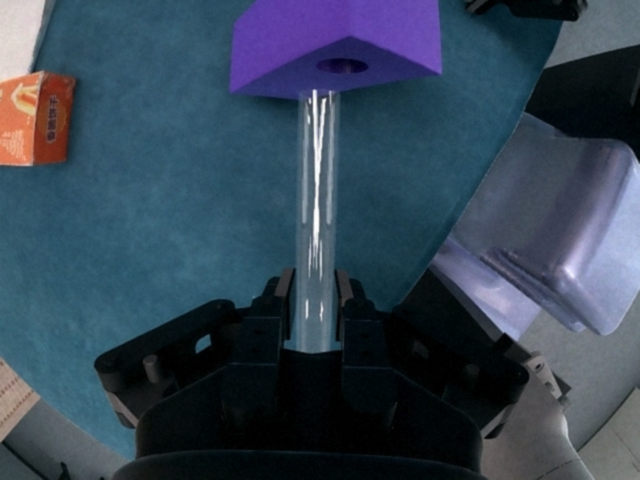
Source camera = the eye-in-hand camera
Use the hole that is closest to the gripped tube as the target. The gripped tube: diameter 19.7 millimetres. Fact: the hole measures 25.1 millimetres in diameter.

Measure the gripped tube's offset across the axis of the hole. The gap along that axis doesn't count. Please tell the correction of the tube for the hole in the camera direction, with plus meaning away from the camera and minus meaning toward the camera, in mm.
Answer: -2.7 mm

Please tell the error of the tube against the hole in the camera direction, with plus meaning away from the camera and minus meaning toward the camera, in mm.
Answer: +2.7 mm
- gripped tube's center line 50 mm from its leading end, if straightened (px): (317, 195)
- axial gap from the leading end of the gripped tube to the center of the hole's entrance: 13.4 mm

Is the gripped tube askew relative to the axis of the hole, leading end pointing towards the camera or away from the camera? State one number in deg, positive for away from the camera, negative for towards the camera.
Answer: 2

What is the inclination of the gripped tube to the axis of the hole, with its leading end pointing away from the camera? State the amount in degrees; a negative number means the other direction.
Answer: 2
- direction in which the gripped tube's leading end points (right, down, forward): [0.03, -0.97, -0.25]
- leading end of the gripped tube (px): (319, 93)
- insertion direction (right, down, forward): [0.02, -0.96, -0.27]
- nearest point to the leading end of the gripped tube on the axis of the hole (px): (341, 92)
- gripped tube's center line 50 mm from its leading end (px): (316, 196)
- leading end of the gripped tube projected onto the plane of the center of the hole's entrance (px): (320, 67)
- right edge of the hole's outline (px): (368, 68)

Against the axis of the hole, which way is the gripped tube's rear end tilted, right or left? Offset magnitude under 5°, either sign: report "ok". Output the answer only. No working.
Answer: ok

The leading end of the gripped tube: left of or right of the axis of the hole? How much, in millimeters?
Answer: left, 10.2 mm

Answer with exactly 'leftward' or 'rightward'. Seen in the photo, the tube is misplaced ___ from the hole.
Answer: leftward
